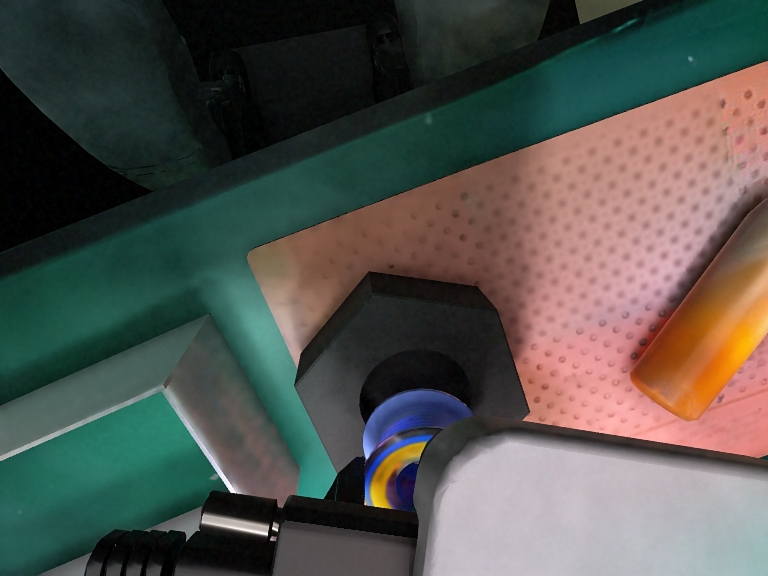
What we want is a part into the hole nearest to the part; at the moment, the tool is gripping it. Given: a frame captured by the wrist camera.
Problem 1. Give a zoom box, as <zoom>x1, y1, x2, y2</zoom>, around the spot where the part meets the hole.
<zoom>310, 300, 530, 520</zoom>
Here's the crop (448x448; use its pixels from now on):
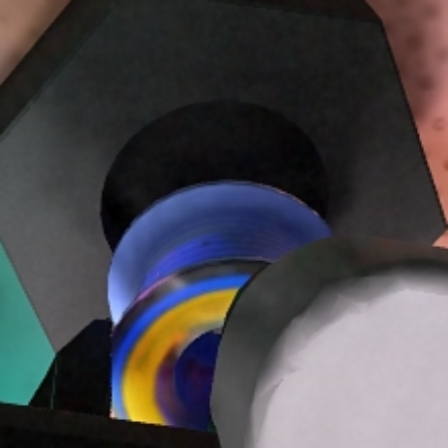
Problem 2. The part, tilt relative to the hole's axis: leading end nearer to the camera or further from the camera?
further
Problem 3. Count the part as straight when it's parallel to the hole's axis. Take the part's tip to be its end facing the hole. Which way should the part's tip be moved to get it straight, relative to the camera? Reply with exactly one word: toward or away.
toward
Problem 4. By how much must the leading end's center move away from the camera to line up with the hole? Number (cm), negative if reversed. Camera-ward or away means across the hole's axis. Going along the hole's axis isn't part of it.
-0.89
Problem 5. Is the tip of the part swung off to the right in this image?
Yes.
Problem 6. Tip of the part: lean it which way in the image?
Left
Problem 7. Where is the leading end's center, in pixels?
(227, 285)
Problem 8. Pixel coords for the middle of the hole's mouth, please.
(215, 204)
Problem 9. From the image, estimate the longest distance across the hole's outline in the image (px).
230 px
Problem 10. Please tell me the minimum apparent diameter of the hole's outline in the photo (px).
198 px
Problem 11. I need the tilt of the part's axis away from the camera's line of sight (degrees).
34°
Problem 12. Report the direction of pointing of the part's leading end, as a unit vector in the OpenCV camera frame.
[0.04, -0.29, 0.96]
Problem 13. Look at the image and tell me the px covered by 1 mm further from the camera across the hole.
4.6
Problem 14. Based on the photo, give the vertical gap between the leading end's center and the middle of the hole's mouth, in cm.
1.33 cm
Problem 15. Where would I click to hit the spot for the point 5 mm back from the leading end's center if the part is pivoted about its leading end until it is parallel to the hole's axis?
(231, 302)
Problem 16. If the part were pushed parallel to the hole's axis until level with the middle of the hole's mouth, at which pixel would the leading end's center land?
(217, 245)
